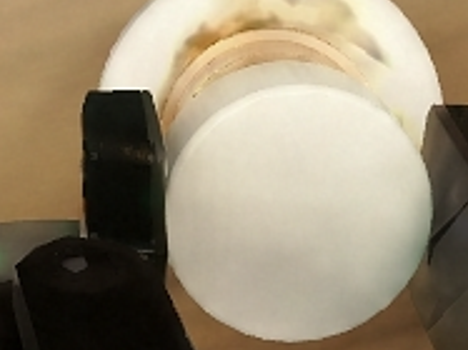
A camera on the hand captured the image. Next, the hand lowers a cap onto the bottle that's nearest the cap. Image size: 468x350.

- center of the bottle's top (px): (274, 149)
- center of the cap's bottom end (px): (281, 188)
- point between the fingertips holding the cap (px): (274, 175)
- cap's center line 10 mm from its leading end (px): (295, 213)
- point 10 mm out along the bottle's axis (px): (277, 161)
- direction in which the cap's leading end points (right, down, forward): [0.04, -0.26, 0.96]
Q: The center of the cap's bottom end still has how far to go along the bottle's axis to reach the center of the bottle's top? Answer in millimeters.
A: Hard to tell from nearly end-on: roughly 0 to 12 mm. A side view would help.
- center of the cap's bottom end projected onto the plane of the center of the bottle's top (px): (278, 176)
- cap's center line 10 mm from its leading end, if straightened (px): (285, 202)
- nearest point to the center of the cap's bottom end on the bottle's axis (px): (277, 159)
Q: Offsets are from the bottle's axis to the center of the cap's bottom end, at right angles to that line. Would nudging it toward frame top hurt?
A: No
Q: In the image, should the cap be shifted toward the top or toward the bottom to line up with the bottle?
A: Toward the top
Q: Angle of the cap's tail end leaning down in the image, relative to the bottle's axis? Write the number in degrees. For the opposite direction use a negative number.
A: 6
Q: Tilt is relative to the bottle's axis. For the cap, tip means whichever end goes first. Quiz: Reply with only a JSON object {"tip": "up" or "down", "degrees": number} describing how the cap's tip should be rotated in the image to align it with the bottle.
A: {"tip": "down", "degrees": 6}
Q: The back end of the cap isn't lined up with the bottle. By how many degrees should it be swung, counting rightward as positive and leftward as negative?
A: -6°
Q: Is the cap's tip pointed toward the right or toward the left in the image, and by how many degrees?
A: Toward the left, 6°
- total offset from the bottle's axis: 3.0 mm
